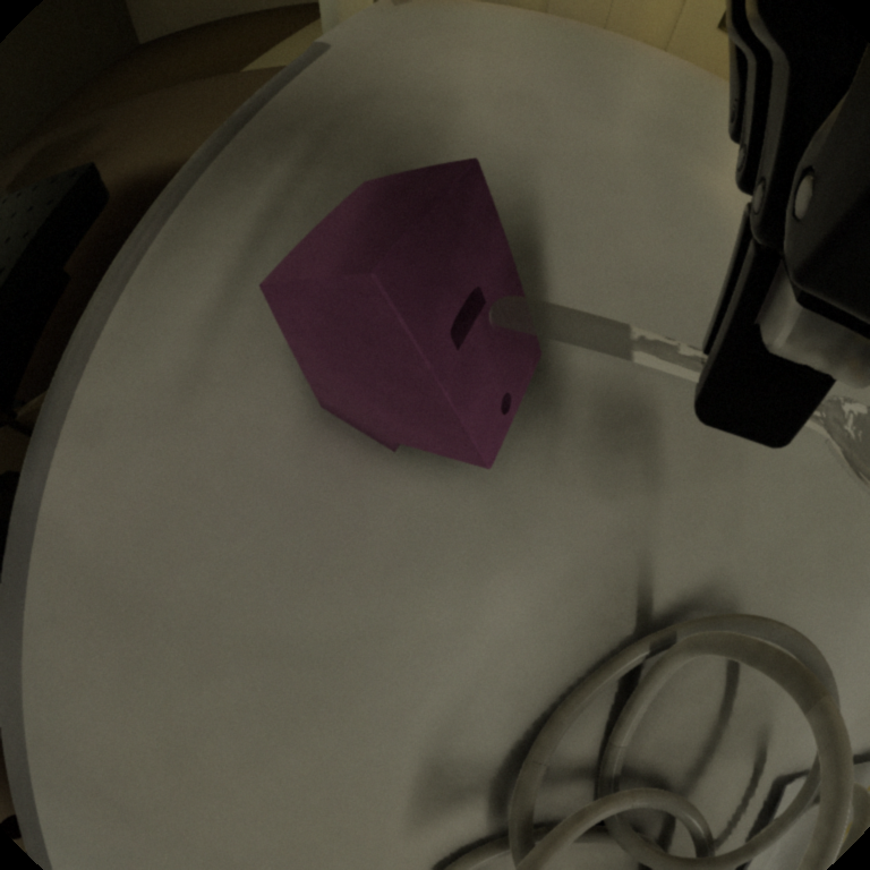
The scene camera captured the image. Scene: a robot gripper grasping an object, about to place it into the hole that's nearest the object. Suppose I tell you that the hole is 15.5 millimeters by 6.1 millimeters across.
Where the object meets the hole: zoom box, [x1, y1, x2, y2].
[400, 210, 680, 490]
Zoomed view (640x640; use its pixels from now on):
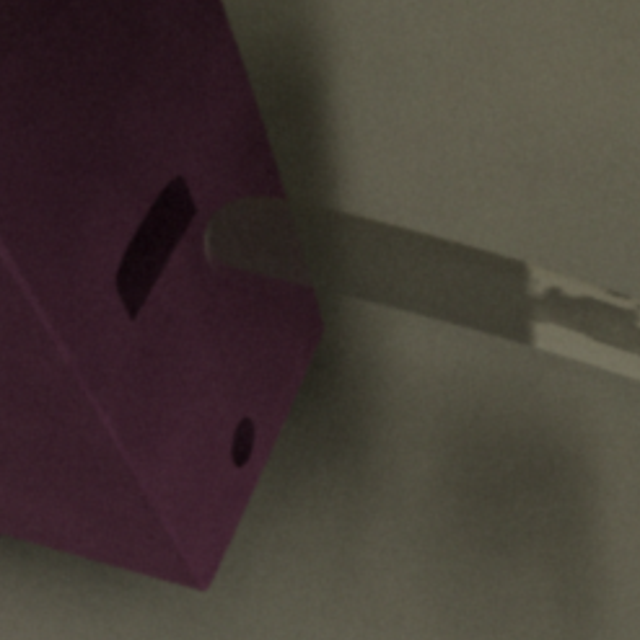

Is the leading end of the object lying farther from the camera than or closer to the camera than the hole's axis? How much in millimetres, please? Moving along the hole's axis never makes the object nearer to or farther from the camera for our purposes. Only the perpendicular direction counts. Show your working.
Leading end at (211, 224), hole at (156, 240)
Gap along the axis ≈ 2.4 mm
Pushed straight in, it lands at (189, 222)
Its miss has a component of 32.3 px farther from the camera
Scale that way ≈ 5.2 px/mm
Offset = 32.3 / 5.2 = 6.2 mm
Answer: farther, 6.2 mm

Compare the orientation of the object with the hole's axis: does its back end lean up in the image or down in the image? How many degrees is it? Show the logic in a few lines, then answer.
Leading end at (211, 224)
30 mm back along its center line: (513, 311)
If it were straight, that would be at (520, 254)
The difference has a component of 58.4 px down in the image
At about 11.31 px/mm, that's 58.4 / 11.31 = 5.2 mm
Its back end leans asin(5.2 / 30) = 10° that way, so its leading end points up in the image
Answer: down, 10°

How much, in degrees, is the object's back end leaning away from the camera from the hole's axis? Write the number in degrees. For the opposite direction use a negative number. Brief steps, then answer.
If it were straight, the object would be seen about 62° from end-on
It's seen about 70° from end-on
Its back end leans 70 - 62 = 8° farther from the camera, so its leading end points closer to the camera
Answer: 8

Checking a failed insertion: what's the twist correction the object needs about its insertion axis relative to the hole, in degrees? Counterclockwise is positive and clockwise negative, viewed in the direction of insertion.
9°

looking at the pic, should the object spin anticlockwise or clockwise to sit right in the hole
anticlockwise

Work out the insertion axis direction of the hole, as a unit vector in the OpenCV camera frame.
[-0.81, -0.21, 0.54]

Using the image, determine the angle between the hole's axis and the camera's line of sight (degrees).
59°
